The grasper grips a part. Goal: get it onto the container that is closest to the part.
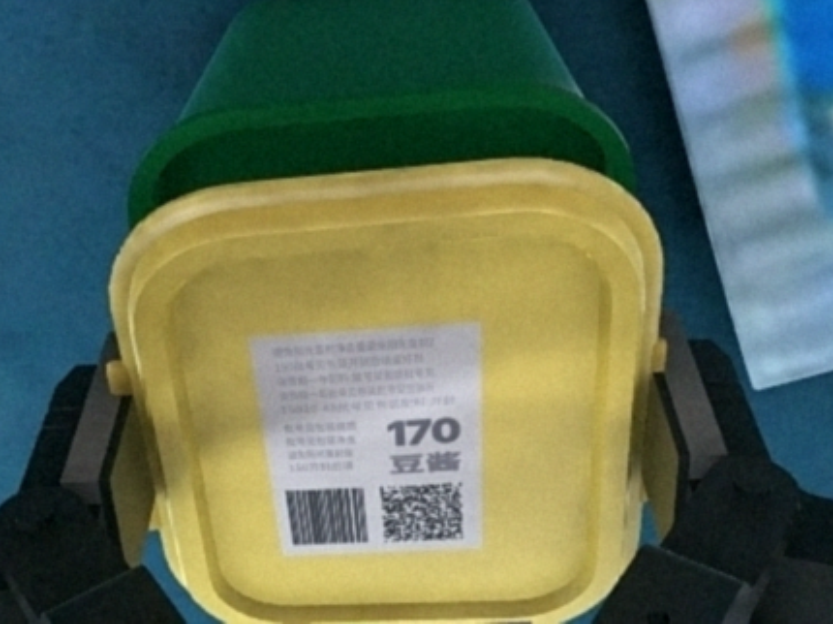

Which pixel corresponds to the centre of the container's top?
(388, 350)

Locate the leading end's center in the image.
(391, 421)

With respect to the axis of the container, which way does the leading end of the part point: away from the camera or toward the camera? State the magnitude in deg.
1° toward

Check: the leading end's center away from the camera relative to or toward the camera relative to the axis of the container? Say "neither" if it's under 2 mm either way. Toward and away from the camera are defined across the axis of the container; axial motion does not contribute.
Away

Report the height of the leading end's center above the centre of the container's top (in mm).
10.6

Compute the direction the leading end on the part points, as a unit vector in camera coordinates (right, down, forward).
[-0.03, -0.59, 0.80]

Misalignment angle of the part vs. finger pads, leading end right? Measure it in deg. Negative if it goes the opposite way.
0

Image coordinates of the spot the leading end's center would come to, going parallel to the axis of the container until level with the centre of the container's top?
(391, 371)

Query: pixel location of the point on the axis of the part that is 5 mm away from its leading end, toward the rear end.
(392, 447)

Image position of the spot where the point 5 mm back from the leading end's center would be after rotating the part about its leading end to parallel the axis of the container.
(392, 447)

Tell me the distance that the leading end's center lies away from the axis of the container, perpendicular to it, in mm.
4.5
